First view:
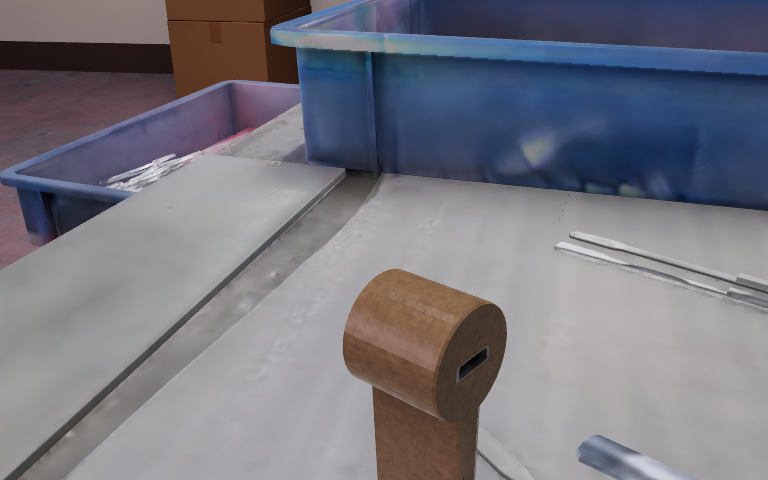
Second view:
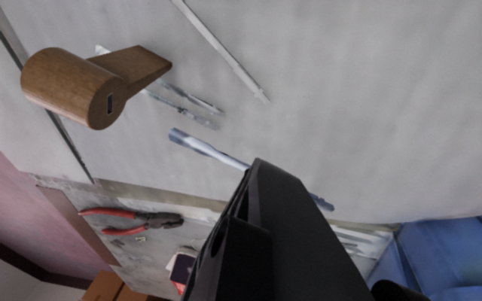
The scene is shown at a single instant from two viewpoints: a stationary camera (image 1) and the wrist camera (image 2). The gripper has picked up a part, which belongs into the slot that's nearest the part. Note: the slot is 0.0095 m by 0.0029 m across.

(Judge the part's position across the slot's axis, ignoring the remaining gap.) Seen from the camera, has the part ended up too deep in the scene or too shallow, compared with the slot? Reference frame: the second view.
Too deep
